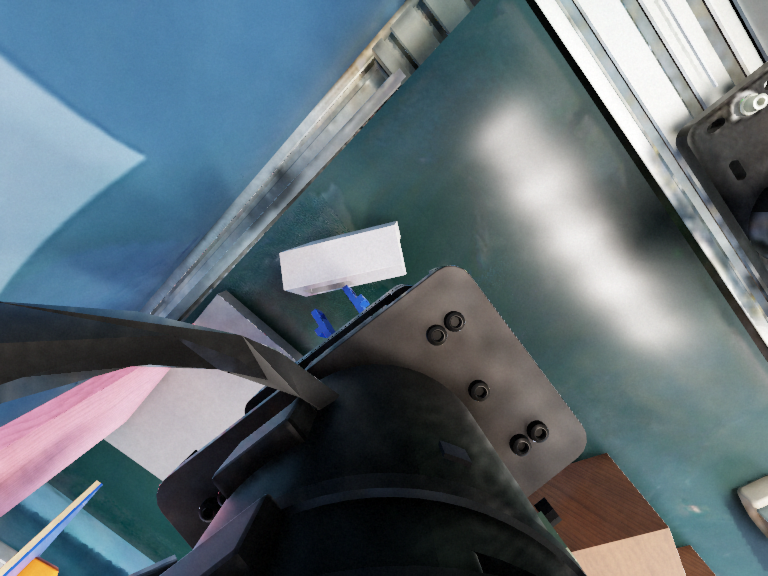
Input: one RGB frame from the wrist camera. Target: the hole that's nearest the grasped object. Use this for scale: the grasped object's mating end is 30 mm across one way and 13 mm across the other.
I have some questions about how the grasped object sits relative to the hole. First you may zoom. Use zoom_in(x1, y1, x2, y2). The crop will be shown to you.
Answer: zoom_in(280, 250, 380, 350)
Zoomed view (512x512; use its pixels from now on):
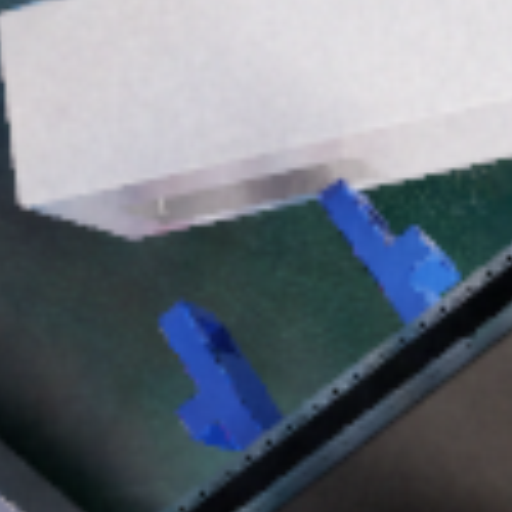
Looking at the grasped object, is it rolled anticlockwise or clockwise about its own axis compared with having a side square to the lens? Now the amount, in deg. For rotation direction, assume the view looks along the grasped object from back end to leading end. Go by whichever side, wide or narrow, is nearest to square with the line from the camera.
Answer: Anticlockwise, 11°
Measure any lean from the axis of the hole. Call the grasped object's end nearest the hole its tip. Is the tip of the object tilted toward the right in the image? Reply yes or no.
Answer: no
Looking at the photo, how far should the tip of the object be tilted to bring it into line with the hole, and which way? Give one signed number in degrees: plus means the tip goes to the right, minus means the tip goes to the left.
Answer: 23°
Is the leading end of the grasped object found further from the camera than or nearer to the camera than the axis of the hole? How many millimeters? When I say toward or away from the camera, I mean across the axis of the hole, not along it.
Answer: Can't tell exactly from this view: somewhere between 7.0 mm nearer and 7.0 mm further. A closer look or another angle would help.
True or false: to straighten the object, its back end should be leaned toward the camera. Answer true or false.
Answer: false
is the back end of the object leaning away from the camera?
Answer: no
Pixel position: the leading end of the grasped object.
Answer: (263, 254)
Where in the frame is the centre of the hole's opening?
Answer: (254, 192)
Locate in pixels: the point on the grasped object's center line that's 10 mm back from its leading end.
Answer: (302, 312)
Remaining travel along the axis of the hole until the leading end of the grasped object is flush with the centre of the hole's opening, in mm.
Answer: 8.5 mm
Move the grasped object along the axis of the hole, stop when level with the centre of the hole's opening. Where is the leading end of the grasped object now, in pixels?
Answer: (253, 192)
